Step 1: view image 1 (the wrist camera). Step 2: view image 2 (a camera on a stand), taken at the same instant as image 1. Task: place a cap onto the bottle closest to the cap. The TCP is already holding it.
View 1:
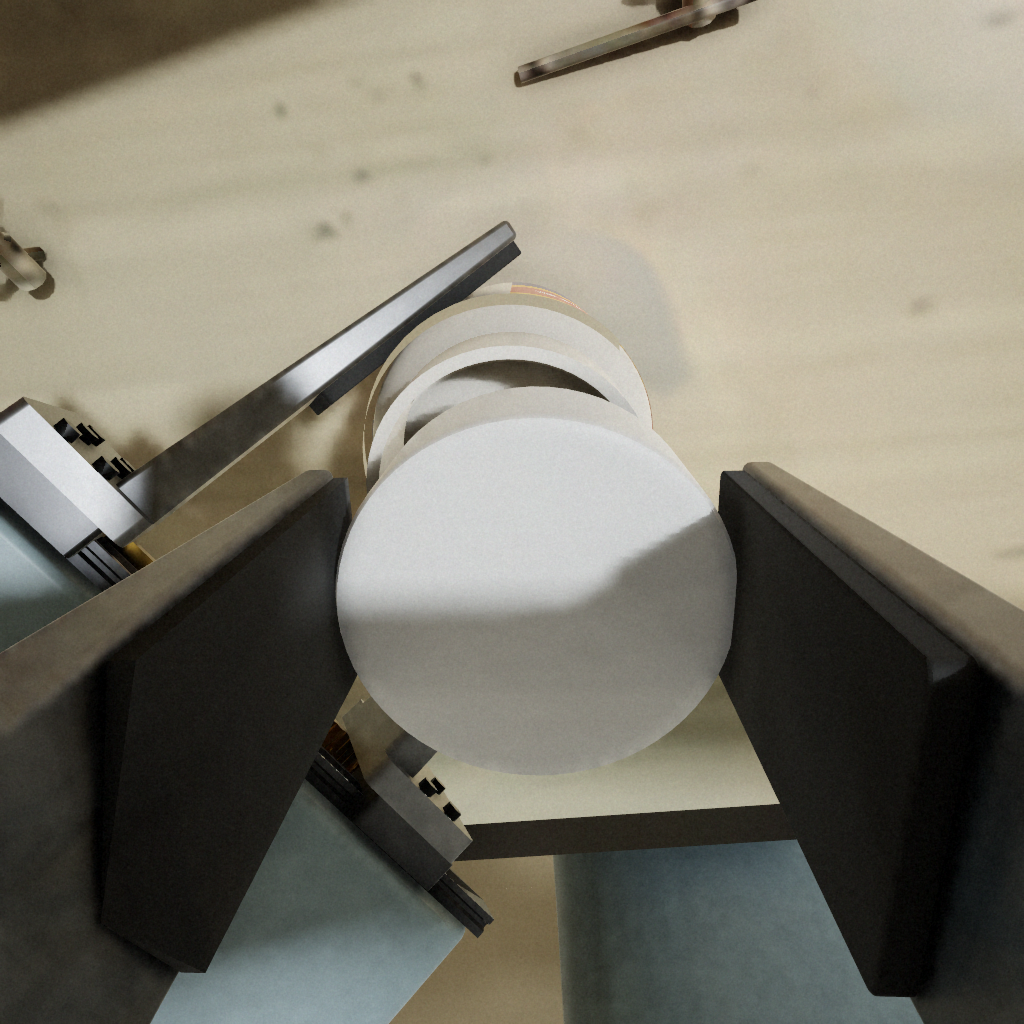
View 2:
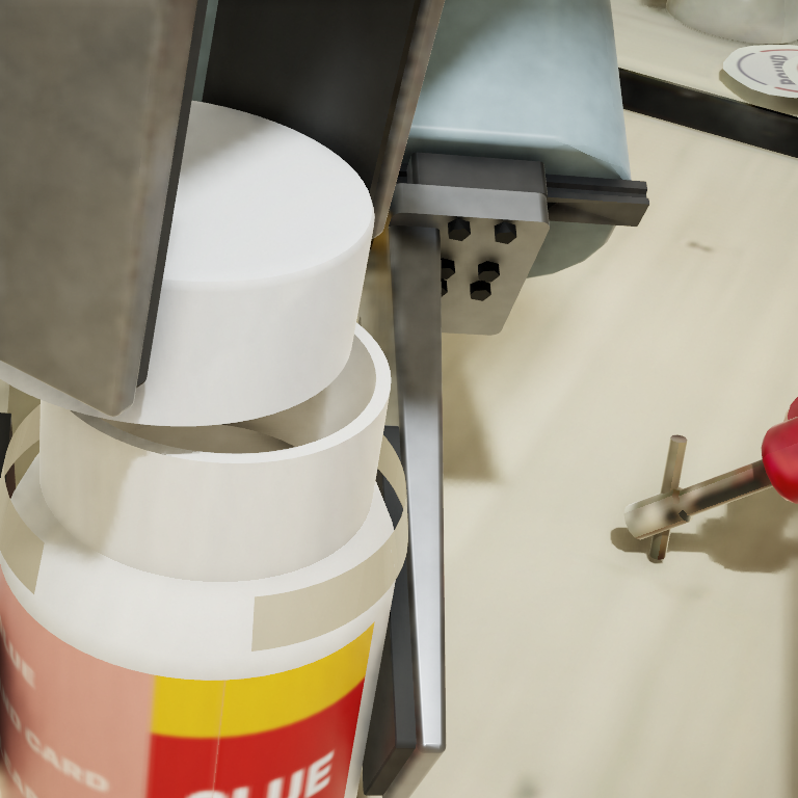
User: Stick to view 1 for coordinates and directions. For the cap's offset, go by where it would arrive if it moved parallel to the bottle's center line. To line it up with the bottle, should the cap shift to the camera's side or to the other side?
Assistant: the camera's side

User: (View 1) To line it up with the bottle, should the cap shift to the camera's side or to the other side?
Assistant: the camera's side

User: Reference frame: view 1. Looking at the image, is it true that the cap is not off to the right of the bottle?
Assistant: No

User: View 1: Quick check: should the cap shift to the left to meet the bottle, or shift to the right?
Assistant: It should shift to the left.

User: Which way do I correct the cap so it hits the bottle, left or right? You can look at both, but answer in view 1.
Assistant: left

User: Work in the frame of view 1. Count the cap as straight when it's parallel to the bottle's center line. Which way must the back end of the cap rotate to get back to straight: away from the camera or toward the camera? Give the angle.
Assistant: Away from the camera, 1.7°

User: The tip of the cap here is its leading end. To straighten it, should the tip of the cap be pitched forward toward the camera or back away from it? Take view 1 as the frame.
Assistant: The tip should be pitched forward toward the camera.
